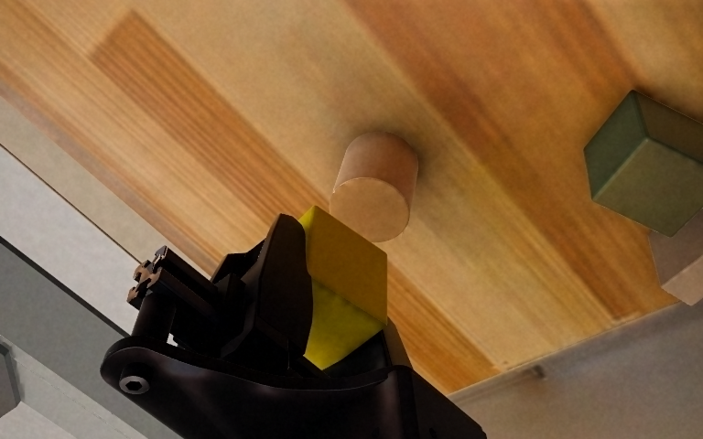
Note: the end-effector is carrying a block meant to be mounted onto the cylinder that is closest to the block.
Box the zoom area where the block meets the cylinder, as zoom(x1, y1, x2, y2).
zoom(100, 50, 470, 420)
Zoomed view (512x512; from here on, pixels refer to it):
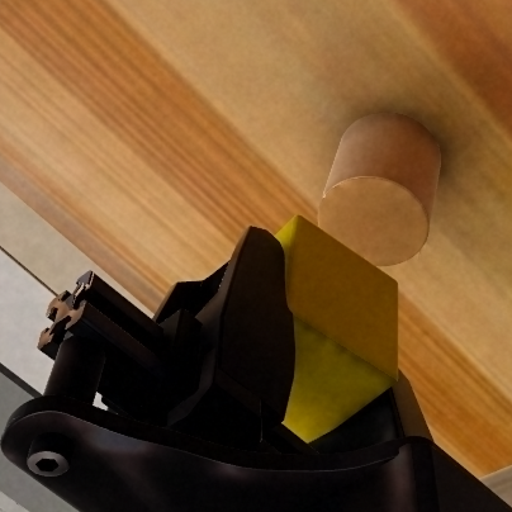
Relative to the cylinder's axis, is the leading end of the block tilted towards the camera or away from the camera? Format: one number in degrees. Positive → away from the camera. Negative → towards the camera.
2
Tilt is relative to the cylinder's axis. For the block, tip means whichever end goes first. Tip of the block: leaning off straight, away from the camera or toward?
Away
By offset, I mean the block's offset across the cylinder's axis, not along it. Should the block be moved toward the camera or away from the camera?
away from the camera
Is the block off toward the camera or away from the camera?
toward the camera
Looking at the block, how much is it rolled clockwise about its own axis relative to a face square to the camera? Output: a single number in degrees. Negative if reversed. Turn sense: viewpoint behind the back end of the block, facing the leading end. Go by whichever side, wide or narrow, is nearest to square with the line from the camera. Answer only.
34
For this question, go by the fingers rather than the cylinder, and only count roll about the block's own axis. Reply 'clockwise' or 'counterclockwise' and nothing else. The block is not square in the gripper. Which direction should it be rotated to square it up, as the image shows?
clockwise
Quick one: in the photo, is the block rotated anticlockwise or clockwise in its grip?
It's rotated anticlockwise in its grip.
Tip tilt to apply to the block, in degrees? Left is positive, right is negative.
-7°
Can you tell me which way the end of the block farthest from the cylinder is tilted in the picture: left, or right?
Right
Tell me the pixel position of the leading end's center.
[306, 286]
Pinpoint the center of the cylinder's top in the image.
[372, 224]
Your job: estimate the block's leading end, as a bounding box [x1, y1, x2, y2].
[213, 210, 400, 353]
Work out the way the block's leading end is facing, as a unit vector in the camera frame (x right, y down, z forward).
[0.04, -0.62, 0.78]
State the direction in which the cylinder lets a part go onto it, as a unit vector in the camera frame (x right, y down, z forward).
[0.17, -0.61, 0.77]
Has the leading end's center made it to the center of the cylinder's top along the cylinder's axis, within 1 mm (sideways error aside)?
no
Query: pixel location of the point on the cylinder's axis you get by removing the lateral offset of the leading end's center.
[347, 322]
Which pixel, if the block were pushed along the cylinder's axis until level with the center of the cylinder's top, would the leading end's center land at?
[336, 190]
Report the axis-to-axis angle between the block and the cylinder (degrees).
8°
